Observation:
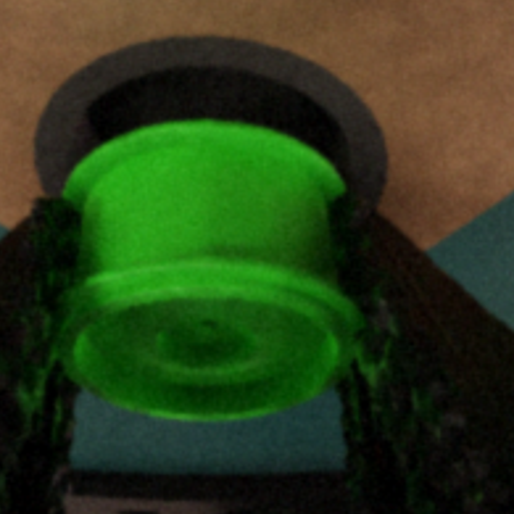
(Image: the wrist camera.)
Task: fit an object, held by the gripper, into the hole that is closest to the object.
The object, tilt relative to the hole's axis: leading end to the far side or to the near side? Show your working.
Leading end at (205, 208)
20 mm back along its center line: (206, 350)
If it were straight, that would be at (195, 345)
The difference has a component of 4.3 px to the far side
At about 4.74 px/mm, that's 4.3 / 4.74 = 0.9 mm
Its tail end leans asin(0.9 / 20) = 3° that way, so its leading end points to the near side
Answer: Near side

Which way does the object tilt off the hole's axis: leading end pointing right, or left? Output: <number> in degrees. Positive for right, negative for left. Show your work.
Leading end at (205, 208)
20 mm back along its center line: (206, 350)
If it were straight, that would be at (195, 345)
The difference has a component of 11.7 px right
At about 9.58 px/mm, that's 11.7 / 9.58 = 1.2 mm
Its tail end leans asin(1.2 / 20) = 3° that way, so its leading end points left
Answer: -3

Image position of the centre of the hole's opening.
(209, 177)

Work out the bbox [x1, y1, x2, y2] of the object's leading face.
[65, 111, 344, 283]

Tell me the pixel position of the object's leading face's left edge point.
(64, 201)

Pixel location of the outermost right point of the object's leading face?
(343, 209)

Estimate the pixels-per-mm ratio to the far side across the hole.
5.4

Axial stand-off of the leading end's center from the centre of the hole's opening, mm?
4.5 mm

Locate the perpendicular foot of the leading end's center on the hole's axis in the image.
(207, 204)

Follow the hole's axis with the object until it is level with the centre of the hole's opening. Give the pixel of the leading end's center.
(206, 182)
